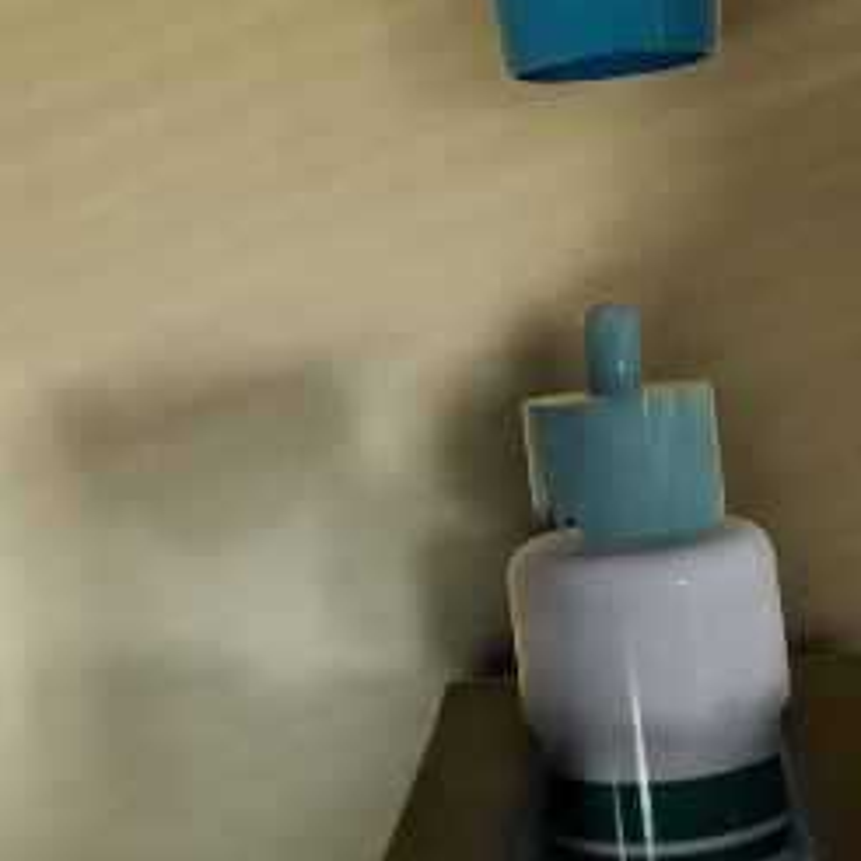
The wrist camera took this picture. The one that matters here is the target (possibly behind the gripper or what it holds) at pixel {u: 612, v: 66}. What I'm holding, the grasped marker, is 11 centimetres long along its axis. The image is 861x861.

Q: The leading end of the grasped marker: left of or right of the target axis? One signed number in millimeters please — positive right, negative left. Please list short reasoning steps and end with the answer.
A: Leading end at x=605, y=300, target at x=612, y=66
Gap along the axis ≈ 14.0 mm
Pushed straight in, it lands at x=581, y=74
Its miss has a component of 31.5 px left
Scale that way ≈ 16.49 px/mm
Offset = 31.5 / 16.49 = 1.9 mm
=> -1.9

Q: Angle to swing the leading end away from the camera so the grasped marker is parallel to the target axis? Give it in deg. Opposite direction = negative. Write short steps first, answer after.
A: If it were straight, the grasped marker would be seen about 92° from end-on
It's seen about 90° from end-on
Its tail end leans 92 - 90 = 2° towards the camera, so its leading end points away from the camera
=> -2

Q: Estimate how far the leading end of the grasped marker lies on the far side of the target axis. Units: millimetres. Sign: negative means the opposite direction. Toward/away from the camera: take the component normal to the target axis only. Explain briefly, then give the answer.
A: Leading end at x=605, y=300, target at x=612, y=66
Gap along the axis ≈ 14.0 mm
Pushed straight in, it lands at x=581, y=74
Its miss has a component of 4.0 px away from the camera
Scale that way ≈ 1.97 px/mm
Offset = 4.0 / 1.97 = 2.0 mm
=> 2.0
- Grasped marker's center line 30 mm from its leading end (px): x=662, y=782
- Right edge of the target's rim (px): x=710, y=54
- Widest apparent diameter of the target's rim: 196 px
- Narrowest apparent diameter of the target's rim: 24 px
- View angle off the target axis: 83°
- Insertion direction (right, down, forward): [-0.11, -0.99, -0.02]
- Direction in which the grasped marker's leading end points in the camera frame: [-0.12, -0.99, 0.00]
